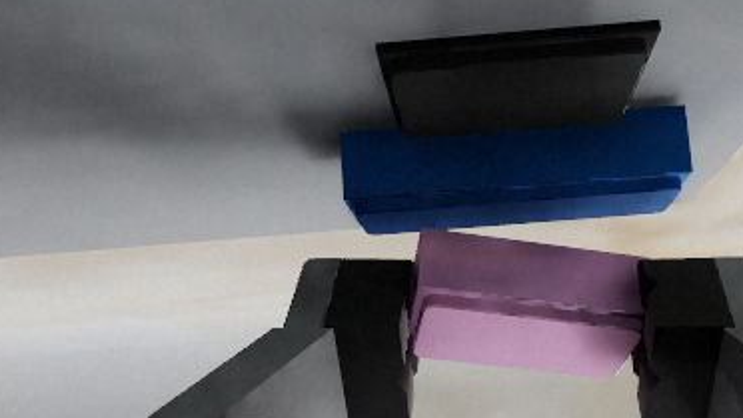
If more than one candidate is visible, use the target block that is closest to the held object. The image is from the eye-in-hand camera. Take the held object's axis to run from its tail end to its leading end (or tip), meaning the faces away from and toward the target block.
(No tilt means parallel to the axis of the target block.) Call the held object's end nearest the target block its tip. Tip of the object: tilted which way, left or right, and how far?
4° to the right

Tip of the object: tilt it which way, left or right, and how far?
4° to the left

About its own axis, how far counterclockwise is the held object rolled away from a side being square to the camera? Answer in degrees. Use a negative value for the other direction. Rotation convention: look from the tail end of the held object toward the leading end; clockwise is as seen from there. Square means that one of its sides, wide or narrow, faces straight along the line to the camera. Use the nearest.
-14

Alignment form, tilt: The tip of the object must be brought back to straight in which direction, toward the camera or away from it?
The tip must be brought back 26° toward the camera.

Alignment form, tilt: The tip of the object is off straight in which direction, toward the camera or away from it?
The tip is off straight by 26° away from the camera.

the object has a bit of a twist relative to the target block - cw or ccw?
cw

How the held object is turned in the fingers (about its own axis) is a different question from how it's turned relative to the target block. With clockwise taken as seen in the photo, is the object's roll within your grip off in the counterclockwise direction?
No
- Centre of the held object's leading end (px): [524, 275]
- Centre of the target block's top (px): [517, 213]
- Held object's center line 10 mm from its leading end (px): [524, 335]
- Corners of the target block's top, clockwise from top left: [352, 214], [686, 188], [665, 213], [366, 237]
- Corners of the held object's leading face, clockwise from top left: [421, 227], [650, 257], [614, 318], [406, 292]
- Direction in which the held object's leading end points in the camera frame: [0.03, -0.83, 0.56]
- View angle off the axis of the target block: 76°
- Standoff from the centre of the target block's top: 9.2 mm
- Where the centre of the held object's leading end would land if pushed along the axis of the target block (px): [518, 213]
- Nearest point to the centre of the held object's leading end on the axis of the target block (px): [522, 276]
